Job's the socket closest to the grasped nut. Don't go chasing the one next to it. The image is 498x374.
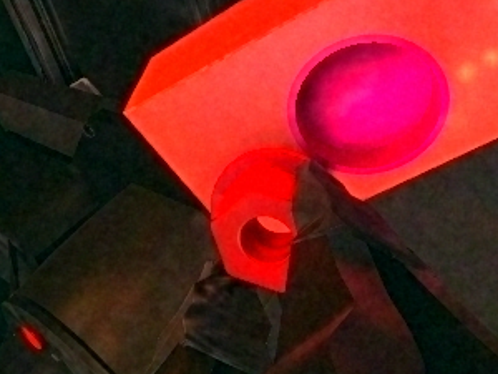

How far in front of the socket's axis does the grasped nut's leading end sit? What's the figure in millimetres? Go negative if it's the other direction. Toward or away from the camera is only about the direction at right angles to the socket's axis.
-17.5
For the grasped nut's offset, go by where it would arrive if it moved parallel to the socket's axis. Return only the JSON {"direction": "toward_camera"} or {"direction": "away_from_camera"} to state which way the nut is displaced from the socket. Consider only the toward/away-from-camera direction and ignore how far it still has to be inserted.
{"direction": "away_from_camera"}
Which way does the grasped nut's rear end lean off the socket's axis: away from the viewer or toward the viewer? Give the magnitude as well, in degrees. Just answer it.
13° toward
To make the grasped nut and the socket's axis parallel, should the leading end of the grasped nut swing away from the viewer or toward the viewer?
Toward
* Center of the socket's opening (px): (368, 109)
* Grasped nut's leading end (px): (278, 209)
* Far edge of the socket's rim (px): (373, 167)
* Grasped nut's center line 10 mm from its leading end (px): (269, 232)
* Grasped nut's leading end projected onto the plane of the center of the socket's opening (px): (278, 175)
